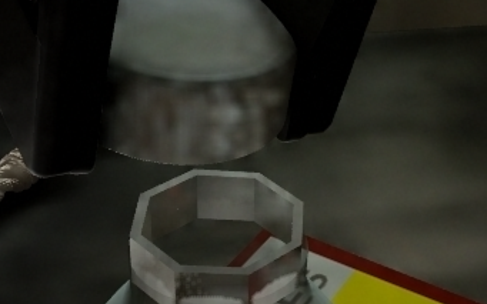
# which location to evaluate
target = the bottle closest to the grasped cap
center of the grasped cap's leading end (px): (174, 99)
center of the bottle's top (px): (220, 218)
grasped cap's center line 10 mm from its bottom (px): (181, 34)
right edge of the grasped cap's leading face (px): (286, 110)
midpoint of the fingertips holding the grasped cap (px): (166, 106)
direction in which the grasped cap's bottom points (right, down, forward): [-0.26, 0.78, 0.57]
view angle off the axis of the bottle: 51°

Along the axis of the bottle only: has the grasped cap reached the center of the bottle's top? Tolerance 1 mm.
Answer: no
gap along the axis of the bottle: 16.2 mm
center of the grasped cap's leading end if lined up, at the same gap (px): (221, 121)
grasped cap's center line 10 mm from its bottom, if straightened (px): (173, 33)
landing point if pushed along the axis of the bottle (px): (176, 195)

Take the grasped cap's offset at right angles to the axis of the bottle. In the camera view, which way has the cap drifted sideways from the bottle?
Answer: To the left

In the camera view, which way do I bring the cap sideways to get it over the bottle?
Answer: To the right

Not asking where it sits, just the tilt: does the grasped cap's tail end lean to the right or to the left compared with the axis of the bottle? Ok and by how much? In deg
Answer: 6° right

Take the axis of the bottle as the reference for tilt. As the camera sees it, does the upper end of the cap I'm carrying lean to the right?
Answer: Yes

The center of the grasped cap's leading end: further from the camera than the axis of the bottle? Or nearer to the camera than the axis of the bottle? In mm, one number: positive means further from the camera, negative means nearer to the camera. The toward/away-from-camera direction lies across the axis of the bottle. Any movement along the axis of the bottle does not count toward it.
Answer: 5.3

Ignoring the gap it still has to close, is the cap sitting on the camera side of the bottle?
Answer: No
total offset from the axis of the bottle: 8.0 mm
